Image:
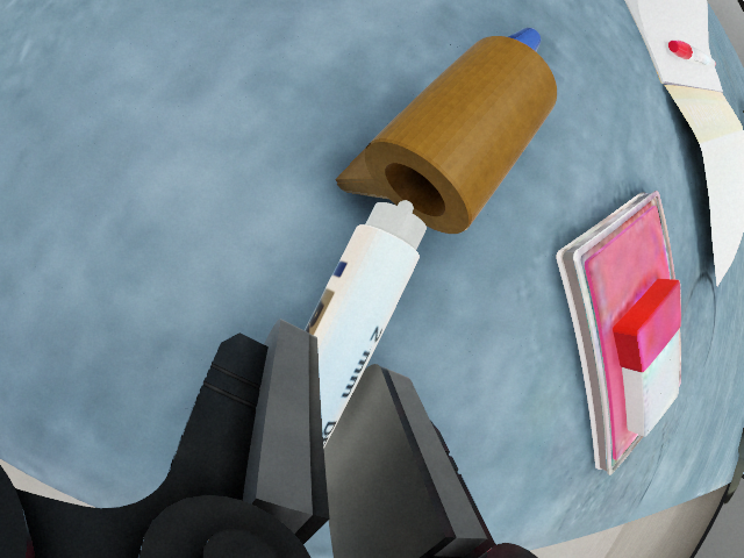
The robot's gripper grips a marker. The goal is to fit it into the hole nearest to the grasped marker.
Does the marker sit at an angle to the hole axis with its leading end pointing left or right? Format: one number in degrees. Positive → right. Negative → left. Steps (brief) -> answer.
Leading end at (408, 201)
30 mm back along its center line: (338, 341)
If it were straight, that would be at (308, 322)
The difference has a component of 36.3 px right
At about 5.47 px/mm, that's 36.3 / 5.47 = 6.6 mm
Its back end leans asin(6.6 / 30) = 13° that way, so its leading end points left
So: -13
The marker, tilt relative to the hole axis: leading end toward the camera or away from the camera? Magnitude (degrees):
toward, 3°
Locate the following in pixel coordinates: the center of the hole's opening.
(414, 190)
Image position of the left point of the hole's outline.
(385, 167)
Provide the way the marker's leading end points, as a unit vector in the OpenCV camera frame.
[0.44, -0.89, 0.10]
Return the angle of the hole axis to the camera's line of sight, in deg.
65°
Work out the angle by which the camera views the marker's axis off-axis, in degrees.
71°
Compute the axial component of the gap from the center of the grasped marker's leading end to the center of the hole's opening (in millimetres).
2.6 mm
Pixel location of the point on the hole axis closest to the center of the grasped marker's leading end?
(406, 199)
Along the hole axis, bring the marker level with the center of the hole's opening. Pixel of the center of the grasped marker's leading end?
(416, 192)
